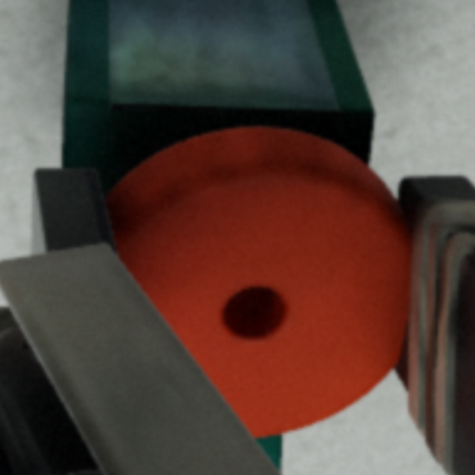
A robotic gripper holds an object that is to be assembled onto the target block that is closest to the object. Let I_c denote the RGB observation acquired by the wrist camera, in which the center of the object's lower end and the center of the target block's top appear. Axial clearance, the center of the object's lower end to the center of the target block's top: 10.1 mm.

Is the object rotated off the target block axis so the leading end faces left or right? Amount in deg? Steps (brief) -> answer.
Leading end at (238, 261)
10 mm back along its center line: (257, 318)
If it were straight, that would be at (245, 314)
The difference has a component of 10.5 px right
At about 9.73 px/mm, that's 10.5 / 9.73 = 1.1 mm
Its rear end leans asin(1.1 / 10) = 6° that way, so its leading end points left
Answer: left, 6°
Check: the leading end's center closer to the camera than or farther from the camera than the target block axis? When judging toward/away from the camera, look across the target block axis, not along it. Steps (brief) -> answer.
Leading end at (238, 261), target block at (212, 205)
Gap along the axis ≈ 10.1 mm
Pushed straight on, it lands at (231, 214)
Its miss has a component of 10.2 px farther from the camera
Scale that way ≈ 7.44 px/mm
Offset = 10.2 / 7.44 = 1.4 mm
Answer: farther
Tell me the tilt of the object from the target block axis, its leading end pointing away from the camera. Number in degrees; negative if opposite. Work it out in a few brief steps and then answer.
Leading end at (238, 261)
10 mm back along its center line: (257, 318)
If it were straight, that would be at (245, 314)
The difference has a component of 5.9 px farther from the camera
At about 8.01 px/mm, that's 5.9 / 8.01 = 0.7 mm
Its rear end leans asin(0.7 / 10) = 4° that way, so its leading end points closer to the camera
Answer: -4
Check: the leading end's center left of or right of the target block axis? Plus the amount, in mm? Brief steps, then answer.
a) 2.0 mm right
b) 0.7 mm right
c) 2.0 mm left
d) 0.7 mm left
Leading end at (238, 261), target block at (212, 205)
Gap along the axis ≈ 10.1 mm
Pushed straight on, it lands at (231, 214)
Its miss has a component of 17.9 px right
Scale that way ≈ 8.74 px/mm
Offset = 17.9 / 8.74 = 2.0 mm
Answer: a
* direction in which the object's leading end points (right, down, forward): [-0.01, -0.46, 0.89]
